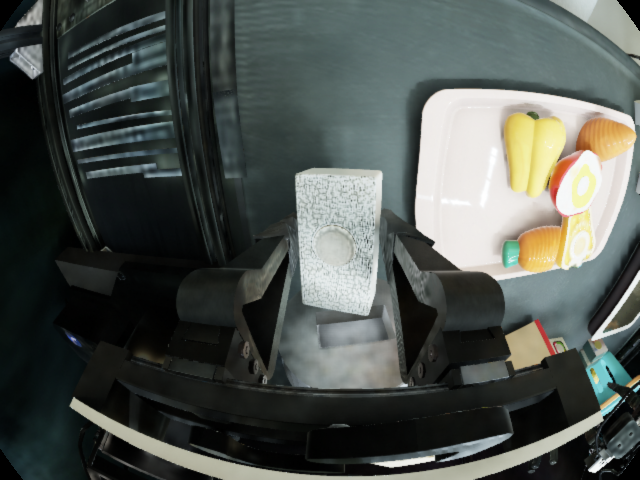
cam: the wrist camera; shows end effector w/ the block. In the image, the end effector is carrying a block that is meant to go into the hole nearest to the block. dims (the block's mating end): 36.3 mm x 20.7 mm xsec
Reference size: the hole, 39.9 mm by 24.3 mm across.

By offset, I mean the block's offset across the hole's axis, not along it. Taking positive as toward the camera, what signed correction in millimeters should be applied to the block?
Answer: +12.4 mm

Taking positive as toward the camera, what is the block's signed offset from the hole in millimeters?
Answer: -12.4 mm

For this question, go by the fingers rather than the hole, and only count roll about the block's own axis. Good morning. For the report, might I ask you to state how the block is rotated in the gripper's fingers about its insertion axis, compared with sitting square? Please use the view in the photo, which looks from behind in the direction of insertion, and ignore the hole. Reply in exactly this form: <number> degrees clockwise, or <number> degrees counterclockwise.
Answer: 15.4 degrees clockwise

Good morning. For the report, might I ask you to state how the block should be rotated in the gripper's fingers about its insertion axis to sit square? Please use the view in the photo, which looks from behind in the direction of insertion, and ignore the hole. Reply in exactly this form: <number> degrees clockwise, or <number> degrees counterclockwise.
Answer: 15.4 degrees counterclockwise

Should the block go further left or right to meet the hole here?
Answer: right

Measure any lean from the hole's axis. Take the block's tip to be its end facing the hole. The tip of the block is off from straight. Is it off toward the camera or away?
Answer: toward

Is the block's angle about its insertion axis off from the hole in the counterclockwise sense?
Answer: No.
